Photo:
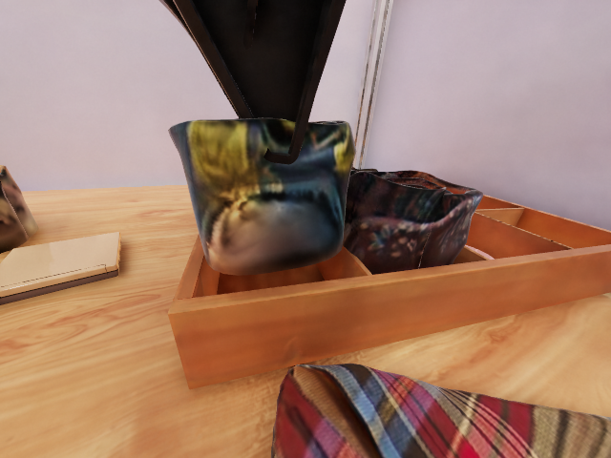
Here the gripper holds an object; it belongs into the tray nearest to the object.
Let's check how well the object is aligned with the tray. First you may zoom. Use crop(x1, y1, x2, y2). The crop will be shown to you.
crop(100, 60, 420, 380)
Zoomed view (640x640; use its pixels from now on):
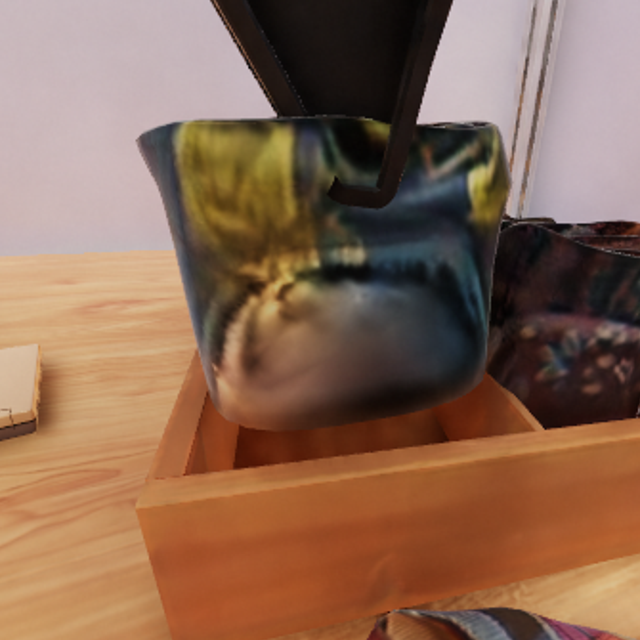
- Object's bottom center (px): x=348, y=346
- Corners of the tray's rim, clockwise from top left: x=226, y=322, x=437, y=313, x=539, y=433, x=182, y=479
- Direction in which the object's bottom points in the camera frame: [0.01, 0.90, 0.44]
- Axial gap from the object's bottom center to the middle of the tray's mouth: 4.4 mm
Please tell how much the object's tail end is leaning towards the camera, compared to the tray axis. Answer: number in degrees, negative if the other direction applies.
1
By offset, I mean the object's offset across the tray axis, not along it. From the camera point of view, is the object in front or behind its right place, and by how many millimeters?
Behind, 5.6 mm
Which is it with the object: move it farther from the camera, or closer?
Move it closer to the camera, 5.6 mm.
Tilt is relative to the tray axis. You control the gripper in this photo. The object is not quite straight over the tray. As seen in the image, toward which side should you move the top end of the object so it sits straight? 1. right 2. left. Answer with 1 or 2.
1
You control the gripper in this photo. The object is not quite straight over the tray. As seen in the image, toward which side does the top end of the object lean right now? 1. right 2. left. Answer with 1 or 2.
2
